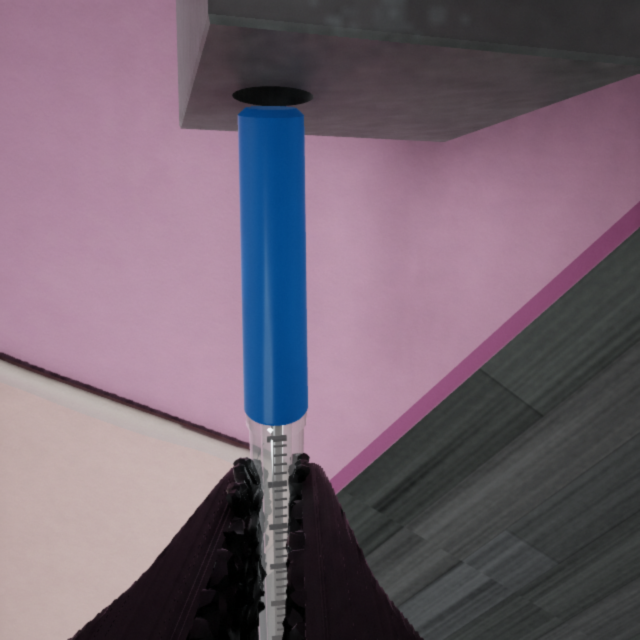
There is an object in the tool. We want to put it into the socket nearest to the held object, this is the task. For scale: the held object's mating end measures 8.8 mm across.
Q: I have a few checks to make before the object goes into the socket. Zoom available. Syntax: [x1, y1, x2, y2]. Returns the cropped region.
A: [150, 40, 500, 390]
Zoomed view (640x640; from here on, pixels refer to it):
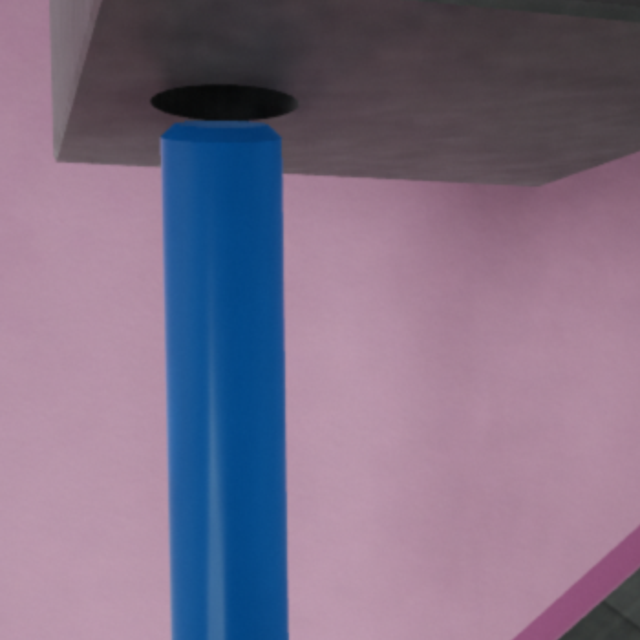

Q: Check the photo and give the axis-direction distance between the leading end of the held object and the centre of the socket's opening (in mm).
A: 1.6

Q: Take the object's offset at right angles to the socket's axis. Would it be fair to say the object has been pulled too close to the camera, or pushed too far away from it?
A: pulled

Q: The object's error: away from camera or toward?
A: Toward the camera.

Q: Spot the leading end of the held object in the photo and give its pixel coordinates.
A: [221, 123]

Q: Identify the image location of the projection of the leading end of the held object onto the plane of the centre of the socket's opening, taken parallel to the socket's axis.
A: [221, 97]

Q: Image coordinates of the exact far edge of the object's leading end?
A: [221, 119]

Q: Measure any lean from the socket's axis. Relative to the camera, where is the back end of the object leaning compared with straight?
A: Away from the camera

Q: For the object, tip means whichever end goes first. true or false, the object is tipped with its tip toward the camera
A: true

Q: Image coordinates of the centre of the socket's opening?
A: [225, 103]

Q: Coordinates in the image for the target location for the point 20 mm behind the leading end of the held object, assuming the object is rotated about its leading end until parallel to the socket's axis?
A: [224, 437]

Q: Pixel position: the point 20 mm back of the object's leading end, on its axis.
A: [226, 421]

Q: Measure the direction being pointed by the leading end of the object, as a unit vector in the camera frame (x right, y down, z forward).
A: [0.01, -0.92, -0.40]
